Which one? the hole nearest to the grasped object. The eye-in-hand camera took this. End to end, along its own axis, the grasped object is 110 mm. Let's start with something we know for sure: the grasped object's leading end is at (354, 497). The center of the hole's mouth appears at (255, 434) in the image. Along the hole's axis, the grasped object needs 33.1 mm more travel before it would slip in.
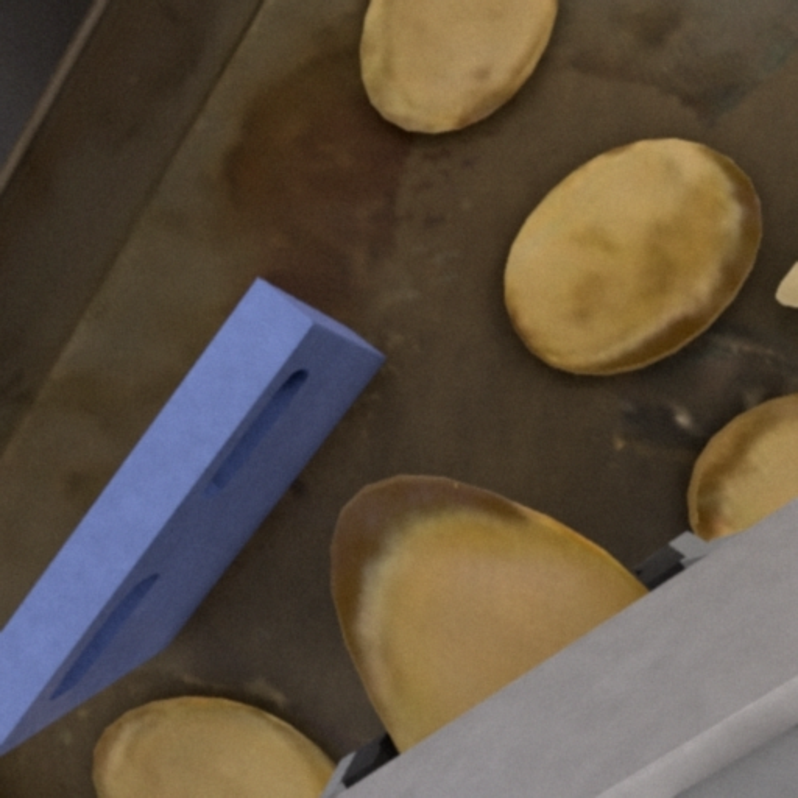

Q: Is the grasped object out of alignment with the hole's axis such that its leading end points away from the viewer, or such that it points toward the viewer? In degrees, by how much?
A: away, 2 degrees

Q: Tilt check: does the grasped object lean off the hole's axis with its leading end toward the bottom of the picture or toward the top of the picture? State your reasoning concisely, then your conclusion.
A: Leading end at (354, 497)
50 mm back along its center line: (498, 659)
If it were straight, that would be at (516, 635)
The difference has a component of 29.7 px toward the bottom of the picture
At about 4.44 px/mm, that's 29.7 / 4.44 = 6.7 mm
Its back end leans asin(6.7 / 50) = 8° that way, so its leading end points toward the top of the picture
So: up

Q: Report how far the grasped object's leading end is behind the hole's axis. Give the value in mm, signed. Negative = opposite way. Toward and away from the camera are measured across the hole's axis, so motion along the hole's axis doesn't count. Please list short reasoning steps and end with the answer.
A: Leading end at (354, 497), hole at (255, 434)
Gap along the axis ≈ 33.1 mm
Pushed straight in, it lands at (257, 415)
Its miss has a component of 11.1 px toward the viewer
Scale that way ≈ 1.26 px/mm
Offset = 11.1 / 1.26 = 8.8 mm
So: -8.8
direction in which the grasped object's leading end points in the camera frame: [-0.68, -0.70, 0.23]
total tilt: 8 degrees
